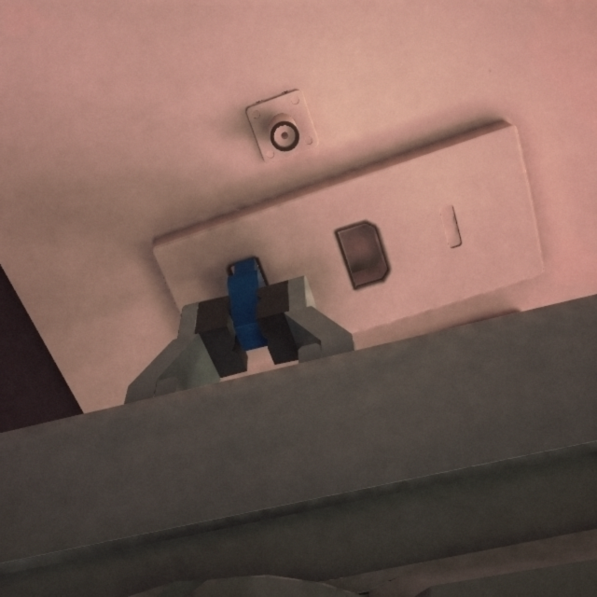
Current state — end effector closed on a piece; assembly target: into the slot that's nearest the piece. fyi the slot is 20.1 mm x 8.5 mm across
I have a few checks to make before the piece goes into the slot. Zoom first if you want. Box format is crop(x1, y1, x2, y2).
crop(180, 200, 320, 340)
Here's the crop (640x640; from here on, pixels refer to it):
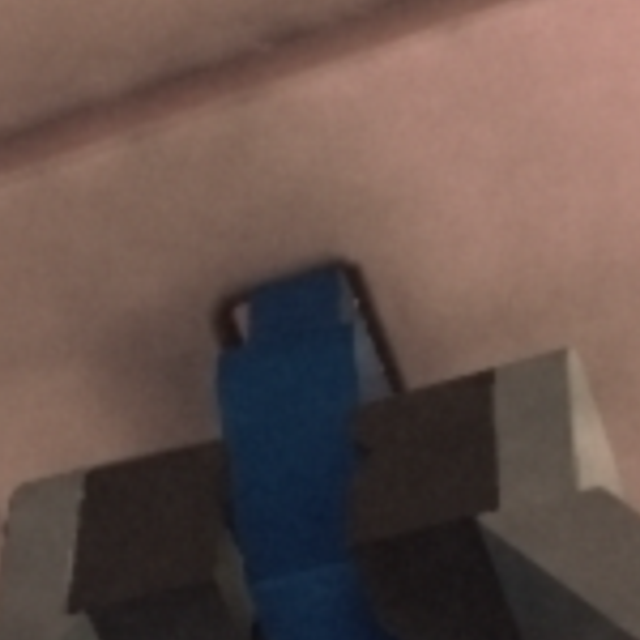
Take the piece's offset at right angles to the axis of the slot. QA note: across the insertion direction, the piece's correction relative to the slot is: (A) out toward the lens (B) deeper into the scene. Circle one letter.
B
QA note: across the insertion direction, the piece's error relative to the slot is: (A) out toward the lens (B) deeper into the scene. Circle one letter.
A
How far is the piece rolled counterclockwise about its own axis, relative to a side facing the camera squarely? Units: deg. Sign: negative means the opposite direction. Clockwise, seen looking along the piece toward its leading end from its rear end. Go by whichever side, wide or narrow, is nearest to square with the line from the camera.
20
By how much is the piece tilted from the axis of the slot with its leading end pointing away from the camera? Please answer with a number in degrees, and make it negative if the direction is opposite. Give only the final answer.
-13
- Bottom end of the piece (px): [338, 378]
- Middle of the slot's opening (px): [337, 417]
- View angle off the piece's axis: 36 degrees
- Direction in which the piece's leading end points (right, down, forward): [-0.04, -0.61, 0.79]
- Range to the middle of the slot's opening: 21.7 cm
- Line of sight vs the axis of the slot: 24 degrees
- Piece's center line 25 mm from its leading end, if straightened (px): [333, 537]
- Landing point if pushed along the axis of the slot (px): [338, 363]
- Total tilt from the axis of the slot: 13 degrees
